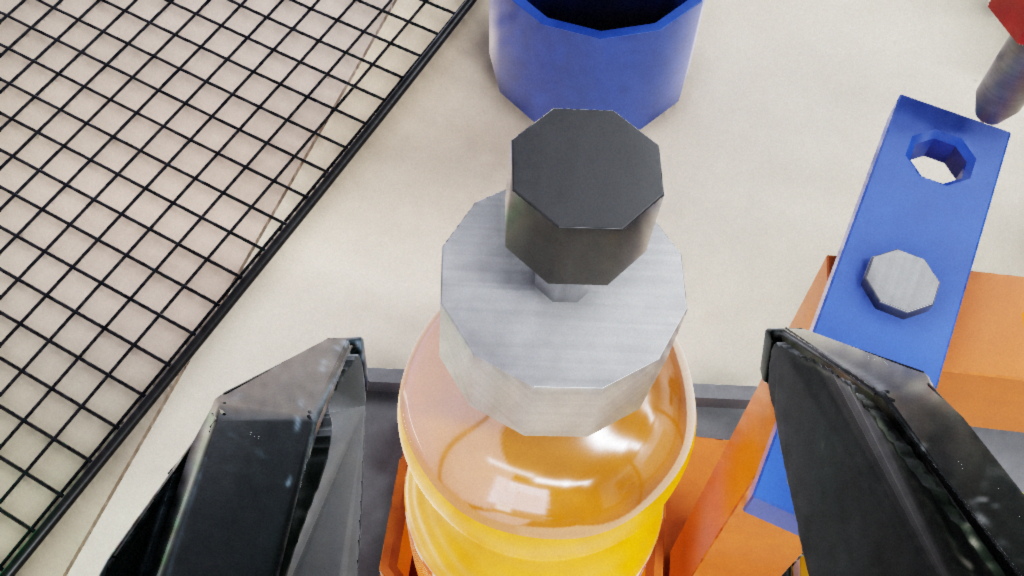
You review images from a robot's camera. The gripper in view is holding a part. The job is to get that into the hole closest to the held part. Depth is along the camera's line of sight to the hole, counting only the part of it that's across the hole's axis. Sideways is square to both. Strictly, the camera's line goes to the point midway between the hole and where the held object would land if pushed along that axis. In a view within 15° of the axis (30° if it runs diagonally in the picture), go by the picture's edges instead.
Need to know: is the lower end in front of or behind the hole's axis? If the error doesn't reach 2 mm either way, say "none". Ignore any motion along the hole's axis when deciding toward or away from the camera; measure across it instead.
Behind
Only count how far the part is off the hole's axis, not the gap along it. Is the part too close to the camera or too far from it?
Too far
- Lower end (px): (988, 115)
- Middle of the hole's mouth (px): (940, 157)
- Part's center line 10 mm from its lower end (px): (1017, 70)
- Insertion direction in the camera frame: [-0.02, 0.50, 0.87]
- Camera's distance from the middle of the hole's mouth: 17.7 cm
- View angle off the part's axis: 46°
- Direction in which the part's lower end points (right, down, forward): [-0.02, 0.51, 0.86]
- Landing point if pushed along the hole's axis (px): (974, 136)
